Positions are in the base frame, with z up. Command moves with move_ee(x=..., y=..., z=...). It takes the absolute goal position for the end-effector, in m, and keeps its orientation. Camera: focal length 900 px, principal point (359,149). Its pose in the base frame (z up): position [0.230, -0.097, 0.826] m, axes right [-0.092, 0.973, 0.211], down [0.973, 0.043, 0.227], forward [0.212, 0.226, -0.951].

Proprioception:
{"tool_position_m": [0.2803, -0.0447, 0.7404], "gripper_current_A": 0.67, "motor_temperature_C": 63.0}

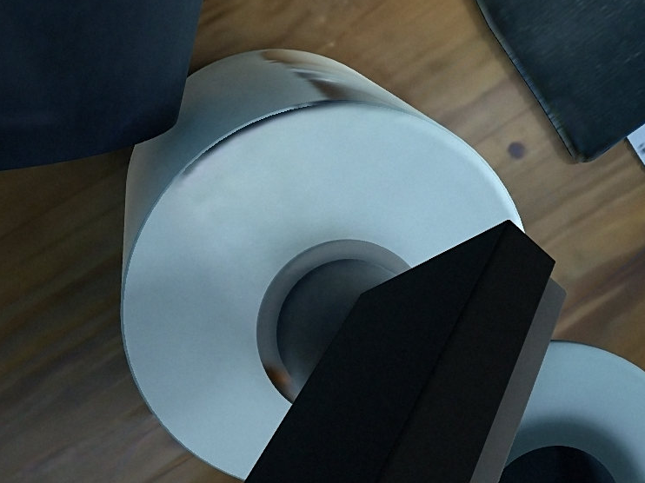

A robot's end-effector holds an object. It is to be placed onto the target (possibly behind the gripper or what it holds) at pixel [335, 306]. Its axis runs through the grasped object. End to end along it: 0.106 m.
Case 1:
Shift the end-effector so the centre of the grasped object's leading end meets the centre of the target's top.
move_ee(x=0.2854, y=-0.0416, z=0.7158)
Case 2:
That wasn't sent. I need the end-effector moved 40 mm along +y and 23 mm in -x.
move_ee(x=0.2573, y=-0.0047, z=0.7404)
